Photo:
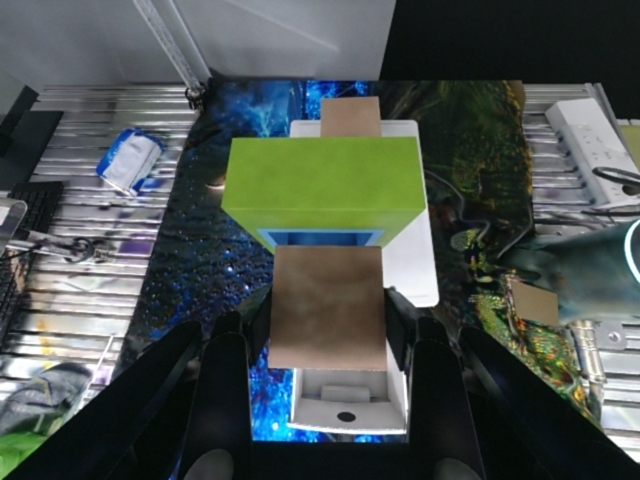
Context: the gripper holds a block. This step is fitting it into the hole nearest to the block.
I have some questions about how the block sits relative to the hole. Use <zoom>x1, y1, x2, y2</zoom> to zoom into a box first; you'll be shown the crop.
<zoom>230, 180, 490, 440</zoom>
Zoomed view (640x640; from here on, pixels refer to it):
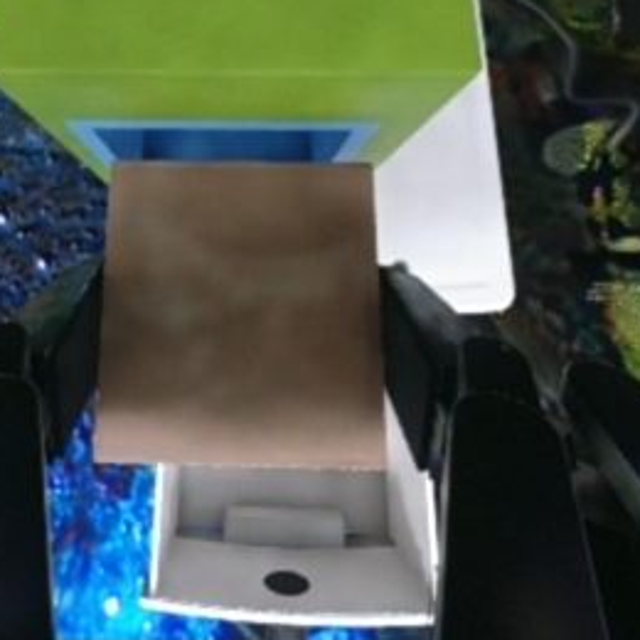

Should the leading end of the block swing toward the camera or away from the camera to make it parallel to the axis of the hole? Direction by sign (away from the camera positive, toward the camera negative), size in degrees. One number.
+5

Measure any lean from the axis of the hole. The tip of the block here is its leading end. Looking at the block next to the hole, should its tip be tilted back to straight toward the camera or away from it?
Its tip should be tilted back away from the camera.

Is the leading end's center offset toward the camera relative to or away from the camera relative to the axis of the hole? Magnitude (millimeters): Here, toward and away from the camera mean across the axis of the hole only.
Hard to tell from this view: somewhere between 13.0 mm toward and 1.0 mm toward. I'd look again from closer, or from another side.

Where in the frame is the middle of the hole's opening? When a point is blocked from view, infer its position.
[224, 164]

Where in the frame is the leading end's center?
[239, 180]

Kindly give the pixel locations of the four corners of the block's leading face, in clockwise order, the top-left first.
[110, 159], [374, 161], [325, 194], [153, 192]

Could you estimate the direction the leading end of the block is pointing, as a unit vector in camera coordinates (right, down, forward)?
[0.01, -0.98, 0.21]

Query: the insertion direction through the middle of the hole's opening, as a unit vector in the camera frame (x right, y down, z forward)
[0.02, -0.96, 0.28]

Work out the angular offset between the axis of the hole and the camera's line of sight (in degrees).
75°

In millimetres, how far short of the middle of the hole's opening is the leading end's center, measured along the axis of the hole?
5.4 mm

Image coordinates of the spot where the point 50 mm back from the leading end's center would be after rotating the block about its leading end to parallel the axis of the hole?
[238, 382]

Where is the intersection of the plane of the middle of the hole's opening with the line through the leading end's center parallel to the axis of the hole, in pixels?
[239, 161]
